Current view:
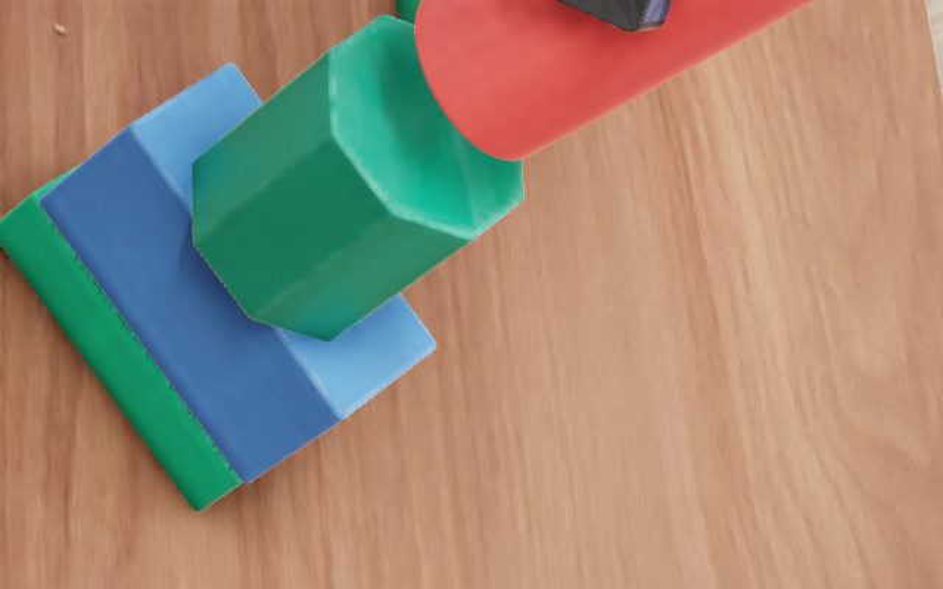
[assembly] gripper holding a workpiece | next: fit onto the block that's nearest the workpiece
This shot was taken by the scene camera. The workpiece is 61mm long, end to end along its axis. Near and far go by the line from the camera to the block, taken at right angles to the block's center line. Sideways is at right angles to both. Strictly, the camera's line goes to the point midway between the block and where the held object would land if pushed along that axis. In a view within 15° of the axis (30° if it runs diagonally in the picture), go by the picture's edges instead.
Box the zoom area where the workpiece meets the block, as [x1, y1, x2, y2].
[220, 0, 680, 460]
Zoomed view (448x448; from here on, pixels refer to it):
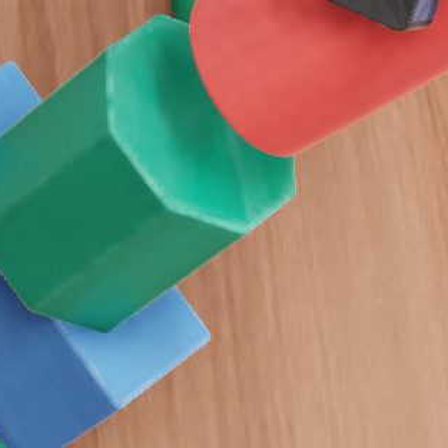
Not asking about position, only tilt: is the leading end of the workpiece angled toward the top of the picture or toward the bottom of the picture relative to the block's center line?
up
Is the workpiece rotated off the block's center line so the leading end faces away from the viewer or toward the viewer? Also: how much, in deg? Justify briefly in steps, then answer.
If it were straight, the workpiece would be seen about 50° from end-on
It's seen about 59° from end-on
Its tail end leans 59 - 50 = 9° away from the viewer, so its leading end points toward the viewer
=> toward, 9°
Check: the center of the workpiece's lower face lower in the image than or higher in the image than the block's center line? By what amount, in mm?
higher, 1.5 mm
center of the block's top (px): [204, 120]
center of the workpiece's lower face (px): [250, 72]
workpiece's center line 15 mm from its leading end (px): [322, 32]
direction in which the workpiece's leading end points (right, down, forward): [-0.75, 0.39, 0.54]
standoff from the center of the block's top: 14.3 mm
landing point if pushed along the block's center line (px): [197, 114]
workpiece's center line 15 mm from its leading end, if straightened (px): [308, 27]
